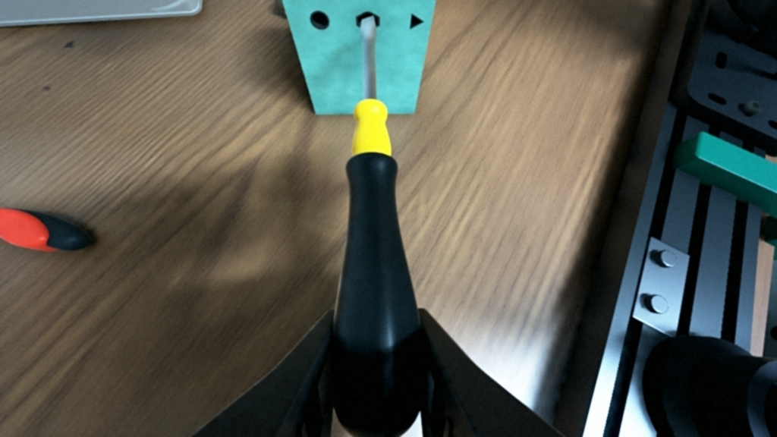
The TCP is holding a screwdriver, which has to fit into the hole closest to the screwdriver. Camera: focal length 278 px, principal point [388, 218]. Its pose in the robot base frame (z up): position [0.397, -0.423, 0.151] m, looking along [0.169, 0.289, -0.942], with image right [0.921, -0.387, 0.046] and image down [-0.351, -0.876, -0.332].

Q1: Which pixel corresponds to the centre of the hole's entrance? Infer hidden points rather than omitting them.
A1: [367, 21]

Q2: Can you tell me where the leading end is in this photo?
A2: [368, 18]

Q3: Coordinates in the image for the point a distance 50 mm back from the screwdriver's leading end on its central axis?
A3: [370, 119]

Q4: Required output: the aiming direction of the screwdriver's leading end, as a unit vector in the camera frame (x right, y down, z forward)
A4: [-0.04, -0.95, 0.30]

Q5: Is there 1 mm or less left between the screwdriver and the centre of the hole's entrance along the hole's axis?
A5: no

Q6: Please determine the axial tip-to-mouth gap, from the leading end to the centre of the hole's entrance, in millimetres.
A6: 8.4 mm

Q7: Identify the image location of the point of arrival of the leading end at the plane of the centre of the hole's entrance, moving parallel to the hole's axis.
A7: [367, 4]

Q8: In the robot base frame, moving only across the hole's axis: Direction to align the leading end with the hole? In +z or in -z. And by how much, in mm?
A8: -z, 7.1 mm

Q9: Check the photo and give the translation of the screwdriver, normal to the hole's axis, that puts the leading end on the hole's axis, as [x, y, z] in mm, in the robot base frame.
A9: [0.0, 0.0, -7.1]

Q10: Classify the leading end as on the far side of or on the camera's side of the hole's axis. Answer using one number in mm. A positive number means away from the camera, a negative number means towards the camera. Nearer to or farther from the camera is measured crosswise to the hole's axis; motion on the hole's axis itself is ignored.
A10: -7.1

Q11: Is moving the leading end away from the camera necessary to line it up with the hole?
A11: yes

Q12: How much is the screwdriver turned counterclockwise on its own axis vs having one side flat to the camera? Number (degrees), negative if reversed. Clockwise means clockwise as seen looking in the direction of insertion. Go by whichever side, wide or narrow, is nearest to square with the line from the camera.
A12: 19

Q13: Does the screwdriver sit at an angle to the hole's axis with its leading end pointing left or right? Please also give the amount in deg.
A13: 0 deg

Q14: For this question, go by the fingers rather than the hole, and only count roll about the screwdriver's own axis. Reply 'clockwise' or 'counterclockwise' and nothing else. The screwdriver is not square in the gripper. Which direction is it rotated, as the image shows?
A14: counterclockwise

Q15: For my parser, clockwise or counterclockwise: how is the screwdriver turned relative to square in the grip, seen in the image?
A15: counterclockwise

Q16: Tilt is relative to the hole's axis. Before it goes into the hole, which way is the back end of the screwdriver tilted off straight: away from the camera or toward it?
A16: The back end is tilted 2° away from the camera.

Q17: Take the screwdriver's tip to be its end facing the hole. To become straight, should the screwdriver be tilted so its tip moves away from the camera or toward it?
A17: It should be tilted so its tip moves away from the camera.

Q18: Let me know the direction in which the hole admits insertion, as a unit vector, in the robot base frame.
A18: [0.35, 0.94, 0.00]

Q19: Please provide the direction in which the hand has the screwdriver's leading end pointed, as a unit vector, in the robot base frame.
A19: [0.35, 0.94, 0.03]
